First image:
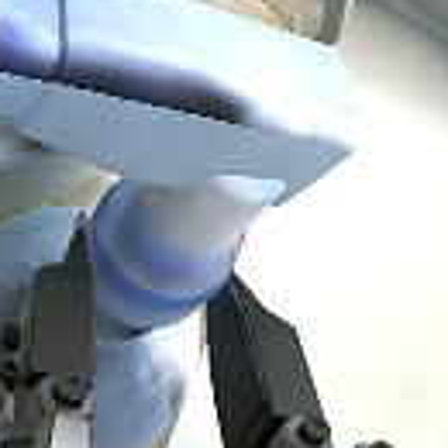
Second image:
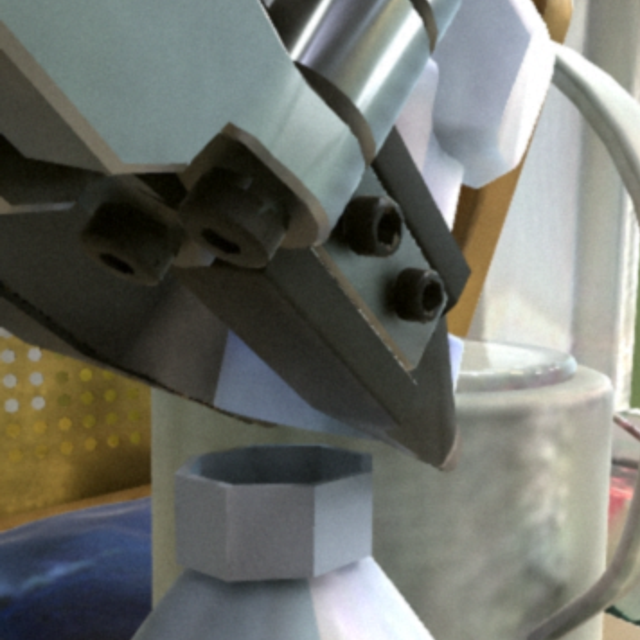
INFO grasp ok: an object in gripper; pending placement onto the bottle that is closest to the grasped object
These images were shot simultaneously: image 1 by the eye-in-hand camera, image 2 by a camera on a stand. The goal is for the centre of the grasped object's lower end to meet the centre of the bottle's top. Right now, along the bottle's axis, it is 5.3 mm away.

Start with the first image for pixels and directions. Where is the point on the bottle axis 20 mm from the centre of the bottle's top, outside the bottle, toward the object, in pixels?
x=136, y=268
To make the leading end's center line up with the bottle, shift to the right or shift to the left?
left
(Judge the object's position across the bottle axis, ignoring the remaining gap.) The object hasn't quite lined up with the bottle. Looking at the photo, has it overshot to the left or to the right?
It has overshot to the right.
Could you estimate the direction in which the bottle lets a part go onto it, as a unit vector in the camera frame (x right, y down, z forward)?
[-0.32, 0.46, 0.83]
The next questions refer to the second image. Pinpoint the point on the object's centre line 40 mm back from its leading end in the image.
x=388, y=155
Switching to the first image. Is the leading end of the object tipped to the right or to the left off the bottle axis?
left
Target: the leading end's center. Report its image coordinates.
x=143, y=262
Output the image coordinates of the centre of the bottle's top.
x=116, y=288
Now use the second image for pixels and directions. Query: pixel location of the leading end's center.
x=333, y=424
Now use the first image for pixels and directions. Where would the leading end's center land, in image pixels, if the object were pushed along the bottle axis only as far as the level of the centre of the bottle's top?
x=138, y=268
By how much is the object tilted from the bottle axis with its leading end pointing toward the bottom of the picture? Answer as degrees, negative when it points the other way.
11
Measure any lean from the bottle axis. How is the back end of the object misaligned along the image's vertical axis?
Tilted up
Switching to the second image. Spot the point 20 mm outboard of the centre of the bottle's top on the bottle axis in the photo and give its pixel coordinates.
x=280, y=321
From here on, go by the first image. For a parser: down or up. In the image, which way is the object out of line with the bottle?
up
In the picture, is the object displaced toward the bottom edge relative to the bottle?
No
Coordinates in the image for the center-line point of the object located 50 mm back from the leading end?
x=239, y=148
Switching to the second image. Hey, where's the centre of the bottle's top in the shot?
x=280, y=463
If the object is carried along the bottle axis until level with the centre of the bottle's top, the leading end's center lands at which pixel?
x=332, y=459
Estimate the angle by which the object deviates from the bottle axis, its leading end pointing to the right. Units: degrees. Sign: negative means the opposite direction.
-11
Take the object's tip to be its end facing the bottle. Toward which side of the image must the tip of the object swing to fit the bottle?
Right
